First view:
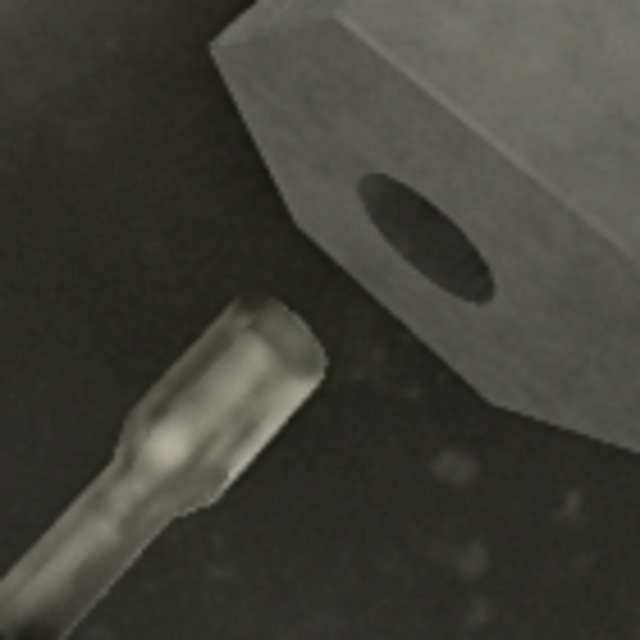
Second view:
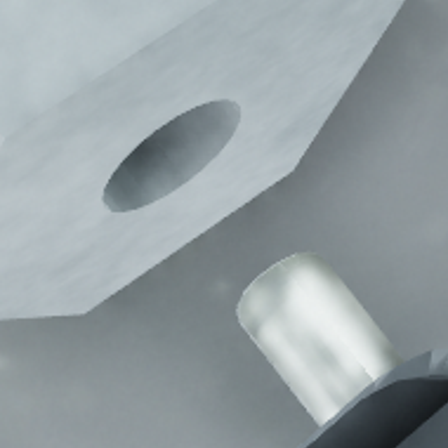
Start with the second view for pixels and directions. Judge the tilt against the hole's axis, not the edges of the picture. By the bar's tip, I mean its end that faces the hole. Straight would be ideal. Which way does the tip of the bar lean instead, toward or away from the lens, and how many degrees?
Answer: Away from the lens, 4°
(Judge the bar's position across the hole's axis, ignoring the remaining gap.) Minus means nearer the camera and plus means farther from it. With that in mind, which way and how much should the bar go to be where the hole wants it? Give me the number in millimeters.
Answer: -5.2 mm
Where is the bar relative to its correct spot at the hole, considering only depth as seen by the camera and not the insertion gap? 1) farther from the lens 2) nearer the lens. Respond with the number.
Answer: 1
